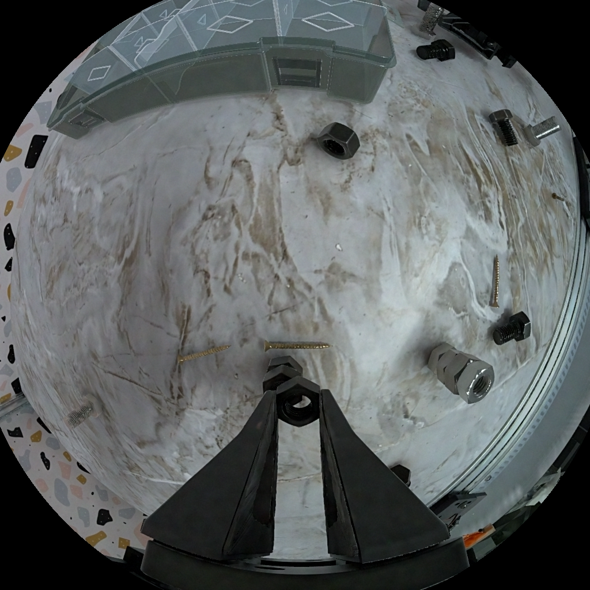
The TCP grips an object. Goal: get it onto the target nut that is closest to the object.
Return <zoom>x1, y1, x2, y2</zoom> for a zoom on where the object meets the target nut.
<zoom>240, 320, 380, 460</zoom>
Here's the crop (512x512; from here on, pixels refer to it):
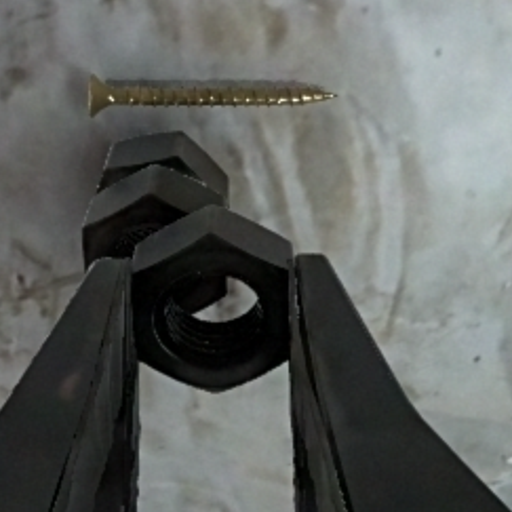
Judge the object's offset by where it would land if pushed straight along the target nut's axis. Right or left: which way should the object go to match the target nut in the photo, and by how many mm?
Left, 8.7 mm
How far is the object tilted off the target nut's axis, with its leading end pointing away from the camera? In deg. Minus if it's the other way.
7
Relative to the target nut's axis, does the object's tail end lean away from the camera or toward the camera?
Toward
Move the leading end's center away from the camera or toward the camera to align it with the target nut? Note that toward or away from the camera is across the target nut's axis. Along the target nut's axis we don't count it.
Away
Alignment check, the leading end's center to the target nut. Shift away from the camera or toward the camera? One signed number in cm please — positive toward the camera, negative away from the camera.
-0.26
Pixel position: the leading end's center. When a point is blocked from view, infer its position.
[215, 280]
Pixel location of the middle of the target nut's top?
[154, 267]
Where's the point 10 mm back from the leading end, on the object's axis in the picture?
[213, 314]
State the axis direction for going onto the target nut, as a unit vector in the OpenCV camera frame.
[0.04, -0.13, 0.99]
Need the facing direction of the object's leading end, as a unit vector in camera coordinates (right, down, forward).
[0.04, -0.01, 1.00]
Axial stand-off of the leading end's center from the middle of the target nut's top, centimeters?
0.58 cm
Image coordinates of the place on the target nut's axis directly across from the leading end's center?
[150, 288]
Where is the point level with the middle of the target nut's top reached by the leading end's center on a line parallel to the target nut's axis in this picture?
[216, 258]
